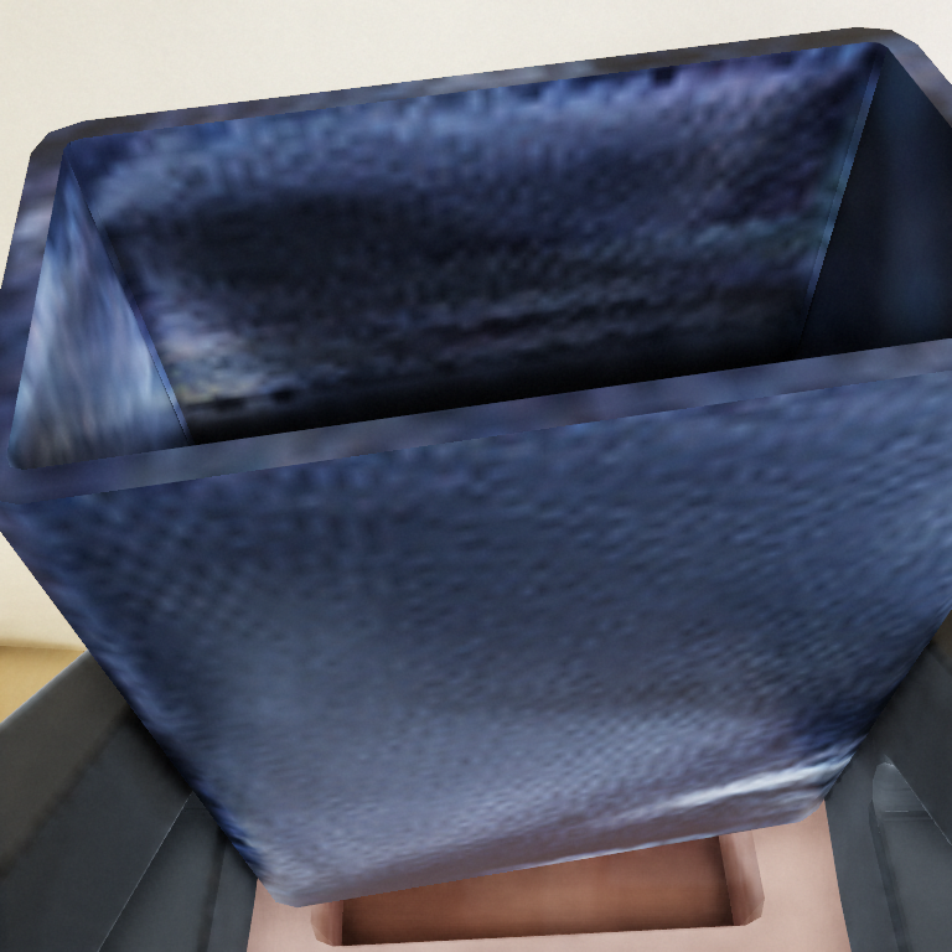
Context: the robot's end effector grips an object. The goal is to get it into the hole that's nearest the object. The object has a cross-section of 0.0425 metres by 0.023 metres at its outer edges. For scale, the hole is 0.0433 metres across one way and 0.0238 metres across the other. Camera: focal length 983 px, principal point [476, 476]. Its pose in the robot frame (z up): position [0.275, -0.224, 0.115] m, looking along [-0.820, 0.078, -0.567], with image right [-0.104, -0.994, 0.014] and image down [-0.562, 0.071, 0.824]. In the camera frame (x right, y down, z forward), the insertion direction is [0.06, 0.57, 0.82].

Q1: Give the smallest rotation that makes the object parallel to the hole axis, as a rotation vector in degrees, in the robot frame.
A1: [0, -3, 1]

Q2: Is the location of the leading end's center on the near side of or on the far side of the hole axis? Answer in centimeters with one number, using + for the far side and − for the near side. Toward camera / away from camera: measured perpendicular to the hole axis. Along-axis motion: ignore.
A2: 0.0

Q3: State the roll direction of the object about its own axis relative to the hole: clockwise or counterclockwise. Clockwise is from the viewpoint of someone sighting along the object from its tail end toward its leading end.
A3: counterclockwise

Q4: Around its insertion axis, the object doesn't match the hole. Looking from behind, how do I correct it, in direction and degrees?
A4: Clockwise by 7°

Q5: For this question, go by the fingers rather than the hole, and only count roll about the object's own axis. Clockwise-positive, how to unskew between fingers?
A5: +9°

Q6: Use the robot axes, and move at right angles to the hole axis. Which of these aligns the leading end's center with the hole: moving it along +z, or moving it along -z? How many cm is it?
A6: 0.0 cm

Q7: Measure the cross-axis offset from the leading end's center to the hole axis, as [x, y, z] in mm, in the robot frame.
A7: [0.0, -0.1, 0.4]

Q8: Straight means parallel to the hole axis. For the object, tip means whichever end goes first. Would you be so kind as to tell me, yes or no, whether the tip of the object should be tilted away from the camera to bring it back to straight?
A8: Yes

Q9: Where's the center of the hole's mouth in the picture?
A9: [529, 807]

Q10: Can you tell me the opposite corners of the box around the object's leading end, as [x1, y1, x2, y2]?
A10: [264, 570, 825, 916]

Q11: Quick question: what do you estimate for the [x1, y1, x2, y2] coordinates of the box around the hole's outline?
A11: [308, 684, 769, 947]

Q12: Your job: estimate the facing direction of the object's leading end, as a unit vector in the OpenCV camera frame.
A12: [0.04, 0.61, 0.79]

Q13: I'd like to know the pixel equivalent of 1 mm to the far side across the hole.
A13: 10.1

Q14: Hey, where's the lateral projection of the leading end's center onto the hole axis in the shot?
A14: [526, 730]

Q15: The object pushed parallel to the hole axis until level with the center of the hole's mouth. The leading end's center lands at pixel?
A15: [528, 803]

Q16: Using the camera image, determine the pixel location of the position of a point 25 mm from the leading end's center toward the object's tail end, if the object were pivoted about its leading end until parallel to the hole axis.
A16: [518, 581]
